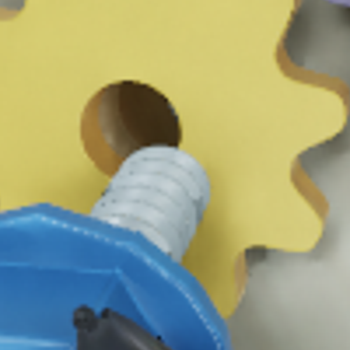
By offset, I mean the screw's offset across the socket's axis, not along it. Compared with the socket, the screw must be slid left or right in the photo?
Left
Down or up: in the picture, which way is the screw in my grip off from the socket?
down
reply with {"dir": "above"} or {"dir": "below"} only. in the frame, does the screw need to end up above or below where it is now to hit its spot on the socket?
{"dir": "above"}
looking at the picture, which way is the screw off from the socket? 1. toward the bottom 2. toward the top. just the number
1
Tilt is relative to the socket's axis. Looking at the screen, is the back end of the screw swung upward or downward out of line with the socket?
downward
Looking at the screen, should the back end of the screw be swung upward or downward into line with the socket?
upward
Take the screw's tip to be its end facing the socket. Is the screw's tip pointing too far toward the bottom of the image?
No
